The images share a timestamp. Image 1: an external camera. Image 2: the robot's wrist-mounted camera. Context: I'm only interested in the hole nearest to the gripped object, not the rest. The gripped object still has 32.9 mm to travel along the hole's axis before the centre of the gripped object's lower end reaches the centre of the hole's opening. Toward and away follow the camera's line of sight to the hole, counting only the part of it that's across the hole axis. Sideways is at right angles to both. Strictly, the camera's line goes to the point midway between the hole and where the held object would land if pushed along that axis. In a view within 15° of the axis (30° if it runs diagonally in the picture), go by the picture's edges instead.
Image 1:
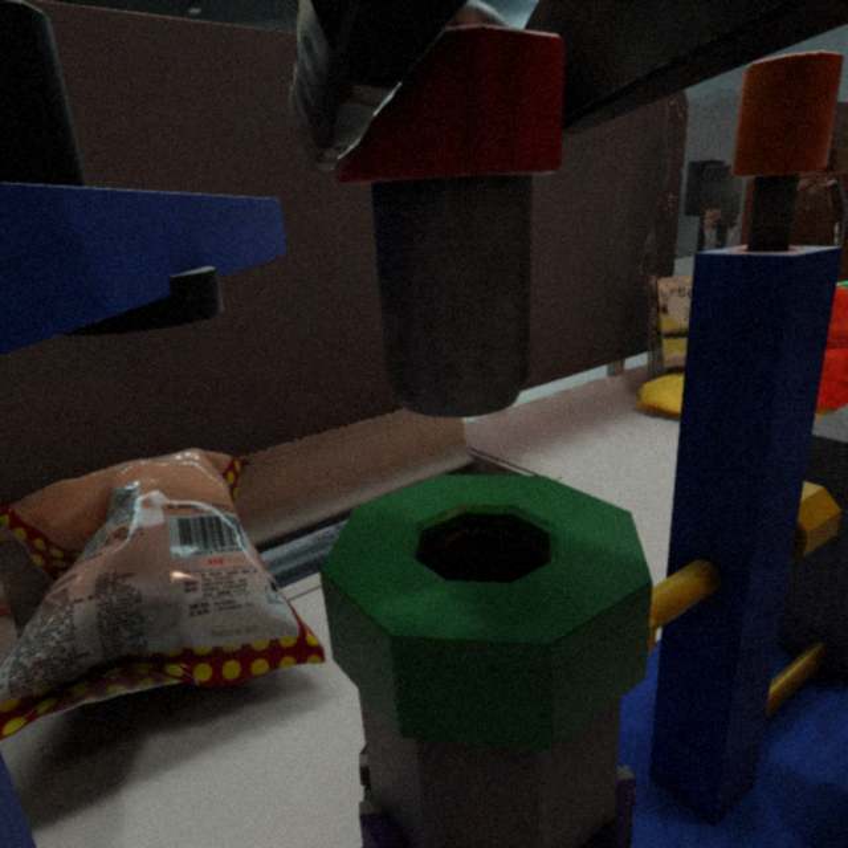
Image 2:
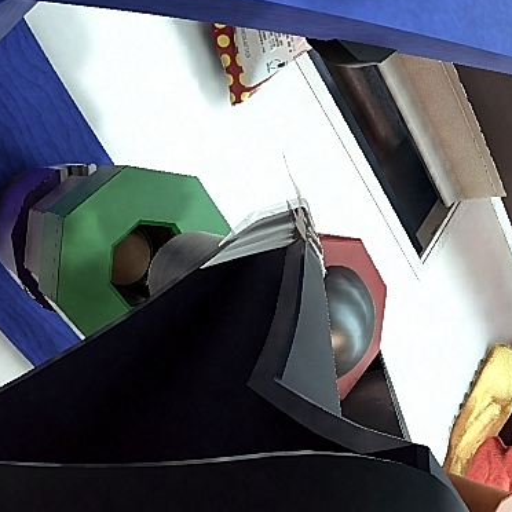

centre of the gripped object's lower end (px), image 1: [457, 398]
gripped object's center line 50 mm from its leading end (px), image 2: [318, 322]
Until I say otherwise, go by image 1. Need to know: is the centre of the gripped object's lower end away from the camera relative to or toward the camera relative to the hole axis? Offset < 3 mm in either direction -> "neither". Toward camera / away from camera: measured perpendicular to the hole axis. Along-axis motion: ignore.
toward
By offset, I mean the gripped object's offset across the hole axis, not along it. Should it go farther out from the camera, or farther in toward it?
Farther out from the camera, 7.5 mm.
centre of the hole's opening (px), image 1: [481, 540]
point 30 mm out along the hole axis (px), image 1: [477, 400]
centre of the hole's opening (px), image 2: [152, 267]
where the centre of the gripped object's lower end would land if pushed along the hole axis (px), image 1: [464, 560]
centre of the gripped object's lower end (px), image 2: [183, 276]
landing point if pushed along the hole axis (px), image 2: [130, 257]
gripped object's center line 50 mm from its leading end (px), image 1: [448, 77]
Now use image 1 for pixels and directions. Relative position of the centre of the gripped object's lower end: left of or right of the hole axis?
left
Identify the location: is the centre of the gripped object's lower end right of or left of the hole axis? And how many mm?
left, 3.6 mm
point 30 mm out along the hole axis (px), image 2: [202, 285]
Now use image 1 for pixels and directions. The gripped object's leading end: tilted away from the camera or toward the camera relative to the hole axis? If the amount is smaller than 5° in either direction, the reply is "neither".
neither
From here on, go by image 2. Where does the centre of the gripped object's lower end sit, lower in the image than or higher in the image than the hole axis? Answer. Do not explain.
higher
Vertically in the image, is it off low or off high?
High
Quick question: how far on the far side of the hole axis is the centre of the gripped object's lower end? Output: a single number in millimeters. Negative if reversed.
-8.3
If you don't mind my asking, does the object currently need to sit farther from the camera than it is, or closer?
farther
